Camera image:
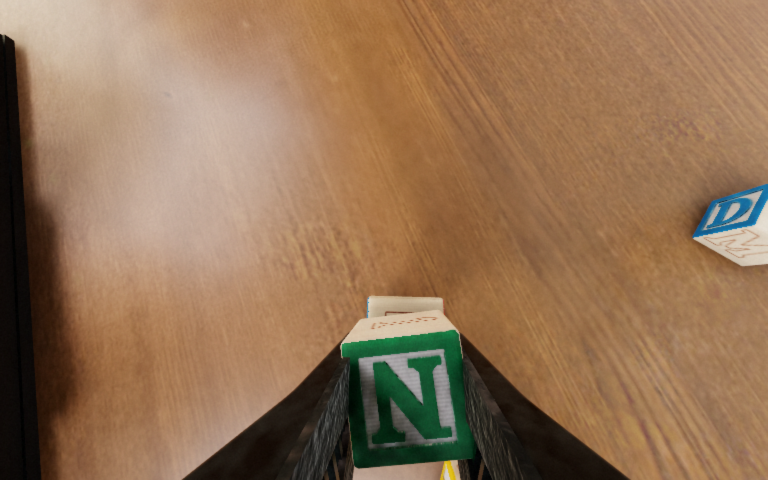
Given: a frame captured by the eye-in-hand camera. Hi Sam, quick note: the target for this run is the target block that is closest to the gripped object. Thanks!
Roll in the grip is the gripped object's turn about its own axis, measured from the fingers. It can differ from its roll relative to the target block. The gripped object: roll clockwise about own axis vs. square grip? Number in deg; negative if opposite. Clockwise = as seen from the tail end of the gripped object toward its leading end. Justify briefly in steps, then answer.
Across its leading end, its midline runs from (363, 361) to (447, 352)
Square in the fingers, that would run from (363, 355) to (448, 357)
So it's rolled about 7° anticlockwise
=> -7
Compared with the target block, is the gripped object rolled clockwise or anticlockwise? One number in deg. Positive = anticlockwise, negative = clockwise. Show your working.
Across its leading end, its midline runs from (363, 361) to (447, 352)
Matched to the target block, that would run from (363, 355) to (448, 358)
So it's rolled about 8° anticlockwise
=> +8
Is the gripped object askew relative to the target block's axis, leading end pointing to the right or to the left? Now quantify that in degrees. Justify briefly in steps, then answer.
Leading end at (405, 356)
30 mm back along its center line: (406, 399)
If it were straight, that would be at (406, 383)
The difference has a component of 0.4 px to the left
At about 4.14 px/mm, that's 0.4 / 4.14 = 0.1 mm
Its tail end leans asin(0.1 / 30) = 0° that way
=> 0°
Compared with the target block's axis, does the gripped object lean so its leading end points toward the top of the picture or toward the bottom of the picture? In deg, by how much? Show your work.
Leading end at (405, 356)
30 mm back along its center line: (406, 399)
If it were straight, that would be at (406, 383)
The difference has a component of 16.1 px toward the bottom of the picture
At about 4.54 px/mm, that's 16.1 / 4.54 = 3.5 mm
Its tail end leans asin(3.5 / 30) = 7° that way, so its leading end points toward the top of the picture
=> up, 7°
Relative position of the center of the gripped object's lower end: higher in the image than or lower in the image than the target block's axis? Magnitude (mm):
lower, 5.8 mm
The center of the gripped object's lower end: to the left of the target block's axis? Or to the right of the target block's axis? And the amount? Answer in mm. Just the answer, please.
left, 0.1 mm
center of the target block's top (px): (405, 337)
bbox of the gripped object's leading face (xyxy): [358, 308, 454, 405]
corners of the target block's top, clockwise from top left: (366, 295), (444, 297), (446, 382), (363, 379)
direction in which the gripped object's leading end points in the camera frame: [0.07, 0.10, 0.99]
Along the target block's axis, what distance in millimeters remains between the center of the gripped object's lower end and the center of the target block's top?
Hard to tell when looking along the axis: about 0 to 9 mm. A look from the side would settle it.
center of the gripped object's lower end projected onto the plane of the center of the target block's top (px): (405, 354)
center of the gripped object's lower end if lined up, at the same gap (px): (405, 339)
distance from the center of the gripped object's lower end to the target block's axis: 5.8 mm
